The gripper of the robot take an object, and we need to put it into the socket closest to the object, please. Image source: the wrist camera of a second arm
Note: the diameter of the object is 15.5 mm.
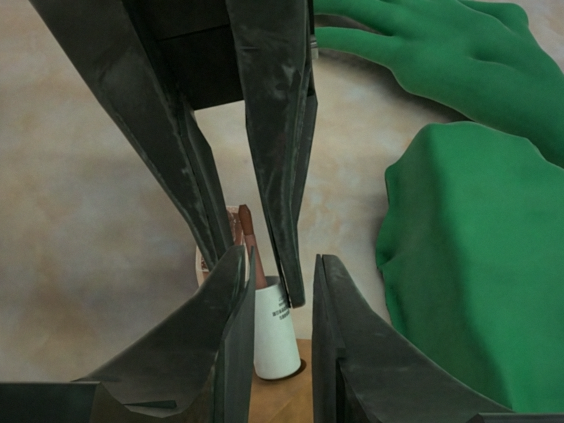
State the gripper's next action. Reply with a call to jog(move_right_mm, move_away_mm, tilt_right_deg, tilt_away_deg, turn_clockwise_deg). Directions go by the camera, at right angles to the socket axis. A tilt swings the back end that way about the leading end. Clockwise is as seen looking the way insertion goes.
jog(1.1, 4.4, -1, 0, 0)
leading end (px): [278, 369]
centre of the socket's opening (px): [282, 369]
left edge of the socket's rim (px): [257, 375]
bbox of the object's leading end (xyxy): [256, 358, 300, 380]
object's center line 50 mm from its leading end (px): [247, 228]
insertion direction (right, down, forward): [0.21, 0.96, 0.20]
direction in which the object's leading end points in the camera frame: [0.20, 0.96, 0.19]
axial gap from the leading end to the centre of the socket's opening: 2.2 mm
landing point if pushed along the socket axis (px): [280, 375]
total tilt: 1°
